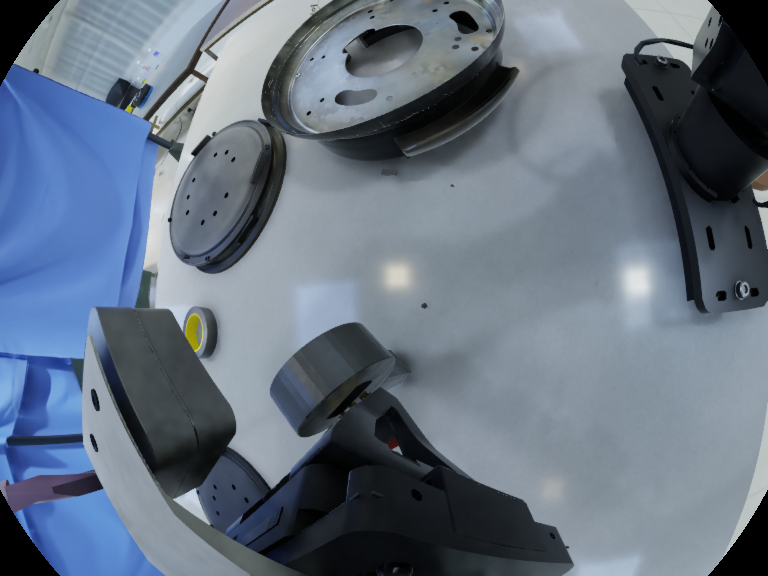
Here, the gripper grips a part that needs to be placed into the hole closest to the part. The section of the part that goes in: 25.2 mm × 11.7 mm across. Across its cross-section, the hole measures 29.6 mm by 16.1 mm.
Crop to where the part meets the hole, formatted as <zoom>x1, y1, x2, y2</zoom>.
<zoom>280, 360, 420, 500</zoom>
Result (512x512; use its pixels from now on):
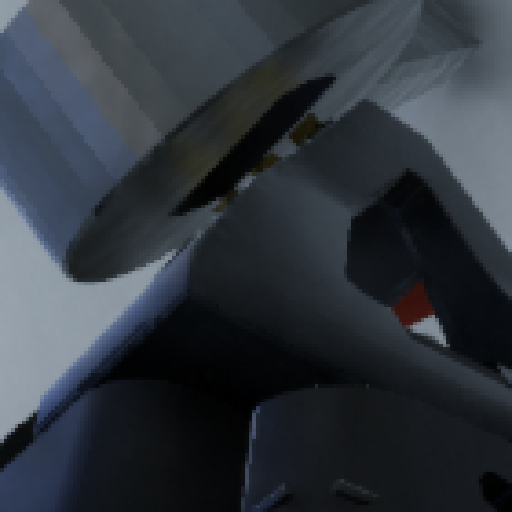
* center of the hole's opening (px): [253, 147]
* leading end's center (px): [261, 162]
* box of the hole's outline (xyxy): [168, 75, 338, 216]
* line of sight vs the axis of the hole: 78 deg
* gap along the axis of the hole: 1 mm
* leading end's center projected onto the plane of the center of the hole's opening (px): [255, 155]
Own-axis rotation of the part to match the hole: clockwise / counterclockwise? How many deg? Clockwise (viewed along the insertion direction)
counterclockwise, 9 deg
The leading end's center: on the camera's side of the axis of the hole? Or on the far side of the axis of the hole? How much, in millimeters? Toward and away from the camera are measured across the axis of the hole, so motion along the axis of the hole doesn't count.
Can't tell exactly from this view: somewhere between 2 mm to the far side and 12 mm to the far side. I'd look again from closer, or from another side.
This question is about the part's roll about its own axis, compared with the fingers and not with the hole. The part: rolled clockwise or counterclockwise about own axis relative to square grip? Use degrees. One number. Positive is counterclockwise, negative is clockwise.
-10
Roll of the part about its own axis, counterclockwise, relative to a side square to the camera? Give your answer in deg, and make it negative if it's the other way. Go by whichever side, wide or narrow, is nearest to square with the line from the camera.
22
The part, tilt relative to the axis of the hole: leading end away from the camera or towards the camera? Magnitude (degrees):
towards, 5 deg
